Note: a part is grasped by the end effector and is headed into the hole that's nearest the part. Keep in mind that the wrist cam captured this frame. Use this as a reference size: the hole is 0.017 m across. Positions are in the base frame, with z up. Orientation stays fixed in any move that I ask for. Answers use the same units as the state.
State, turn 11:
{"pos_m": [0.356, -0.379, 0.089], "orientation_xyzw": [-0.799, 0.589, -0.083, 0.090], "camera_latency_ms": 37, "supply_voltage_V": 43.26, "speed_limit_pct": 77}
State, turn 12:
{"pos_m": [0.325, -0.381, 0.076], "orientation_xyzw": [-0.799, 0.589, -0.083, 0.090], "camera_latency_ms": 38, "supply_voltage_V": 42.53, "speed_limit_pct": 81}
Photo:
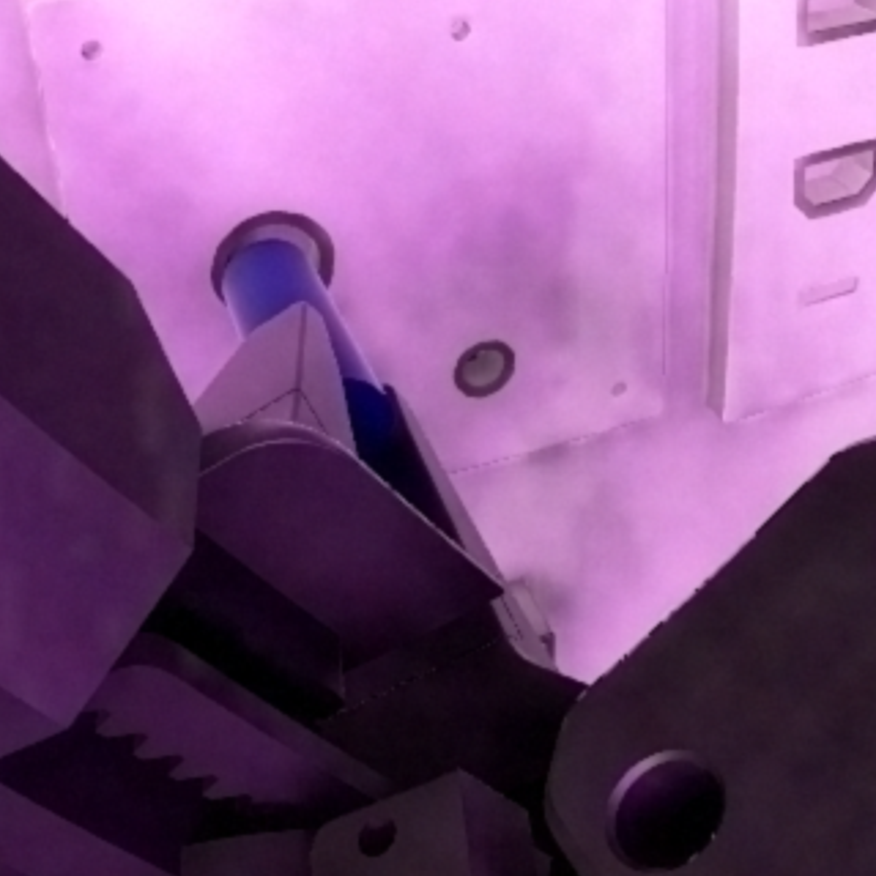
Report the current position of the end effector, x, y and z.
[0.325, -0.381, 0.076]
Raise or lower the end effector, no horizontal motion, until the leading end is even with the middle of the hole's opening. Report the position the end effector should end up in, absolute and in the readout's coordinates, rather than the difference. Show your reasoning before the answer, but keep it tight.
Now at [0.325, -0.381, 0.076]
Move by [0.000, 0.000, -0.005]
x: 0.325 + 0.000 = 0.325
y: -0.381 + 0.000 = -0.381
z: 0.076 - 0.005 = 0.071
Answer: [0.325, -0.381, 0.071]
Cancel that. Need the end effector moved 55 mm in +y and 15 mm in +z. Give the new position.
[0.325, -0.326, 0.091]
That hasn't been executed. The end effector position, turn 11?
[0.356, -0.379, 0.089]
